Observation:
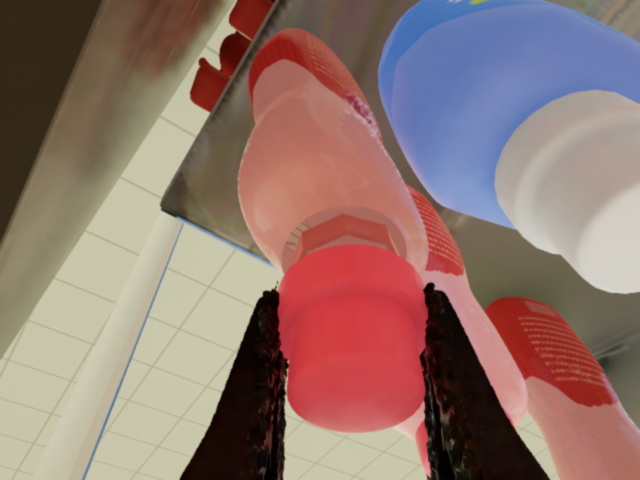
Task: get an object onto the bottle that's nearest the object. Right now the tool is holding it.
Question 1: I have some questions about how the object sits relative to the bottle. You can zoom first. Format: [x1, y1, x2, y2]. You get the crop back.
[220, 200, 500, 480]
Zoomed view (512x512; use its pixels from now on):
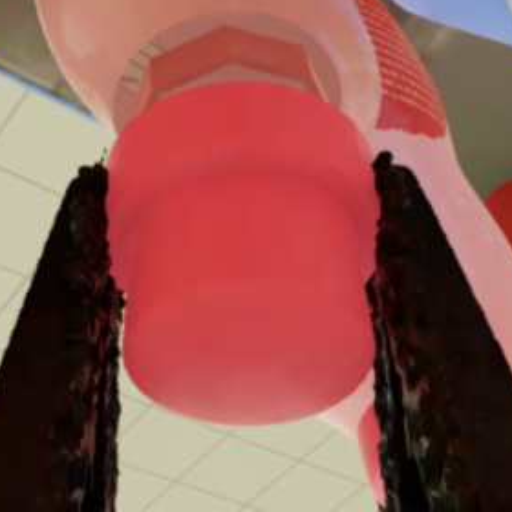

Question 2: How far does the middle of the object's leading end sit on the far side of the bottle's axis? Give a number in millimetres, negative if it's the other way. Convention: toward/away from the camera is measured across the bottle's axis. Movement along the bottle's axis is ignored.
0

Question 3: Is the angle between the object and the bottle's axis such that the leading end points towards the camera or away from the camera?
towards

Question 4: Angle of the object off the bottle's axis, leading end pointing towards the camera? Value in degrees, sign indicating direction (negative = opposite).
3

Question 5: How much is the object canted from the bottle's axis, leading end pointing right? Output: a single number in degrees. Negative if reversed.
5

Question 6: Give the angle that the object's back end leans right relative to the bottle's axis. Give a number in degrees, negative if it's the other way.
-5
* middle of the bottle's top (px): [233, 145]
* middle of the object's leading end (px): [239, 187]
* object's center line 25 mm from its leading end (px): [247, 349]
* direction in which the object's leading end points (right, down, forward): [0.01, -0.61, 0.79]
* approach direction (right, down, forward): [-0.07, -0.55, 0.83]
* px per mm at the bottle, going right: 7.0
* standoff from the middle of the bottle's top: 9 mm
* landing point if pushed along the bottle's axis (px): [231, 146]
